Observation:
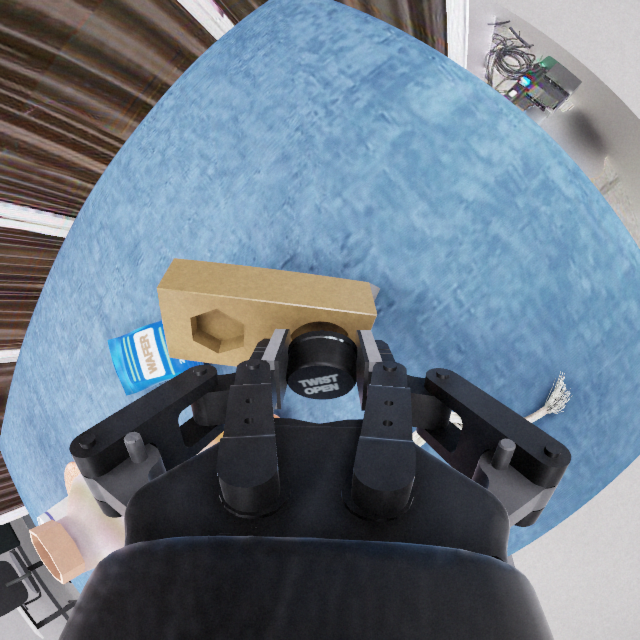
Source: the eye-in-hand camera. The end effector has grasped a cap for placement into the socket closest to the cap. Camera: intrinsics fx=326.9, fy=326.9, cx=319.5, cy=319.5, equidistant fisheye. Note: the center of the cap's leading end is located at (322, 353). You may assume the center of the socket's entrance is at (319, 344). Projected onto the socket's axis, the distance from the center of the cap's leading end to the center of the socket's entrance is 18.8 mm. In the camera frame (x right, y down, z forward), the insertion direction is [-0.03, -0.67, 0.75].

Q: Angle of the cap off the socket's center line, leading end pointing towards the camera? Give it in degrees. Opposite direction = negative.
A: 6.1
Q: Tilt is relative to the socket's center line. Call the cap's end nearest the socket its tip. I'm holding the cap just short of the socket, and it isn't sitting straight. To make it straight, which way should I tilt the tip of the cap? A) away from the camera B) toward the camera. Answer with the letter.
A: A
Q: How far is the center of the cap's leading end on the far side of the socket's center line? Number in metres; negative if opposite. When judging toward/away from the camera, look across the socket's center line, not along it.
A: -0.0137
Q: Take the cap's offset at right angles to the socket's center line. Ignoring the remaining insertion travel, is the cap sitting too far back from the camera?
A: No.
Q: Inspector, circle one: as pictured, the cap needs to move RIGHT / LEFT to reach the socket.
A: Left
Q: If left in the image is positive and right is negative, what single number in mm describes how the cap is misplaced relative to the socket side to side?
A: -1.5 mm
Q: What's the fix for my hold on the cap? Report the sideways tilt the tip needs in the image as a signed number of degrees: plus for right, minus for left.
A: -3.6°
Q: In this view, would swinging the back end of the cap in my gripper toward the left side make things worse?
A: Yes
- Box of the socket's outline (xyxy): [288, 321, 350, 364]
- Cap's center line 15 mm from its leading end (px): (322, 380)
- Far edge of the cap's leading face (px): (323, 372)
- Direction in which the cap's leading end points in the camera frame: [0.03, -0.74, 0.67]
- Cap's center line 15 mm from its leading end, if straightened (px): (324, 378)
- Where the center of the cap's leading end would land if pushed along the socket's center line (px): (321, 325)
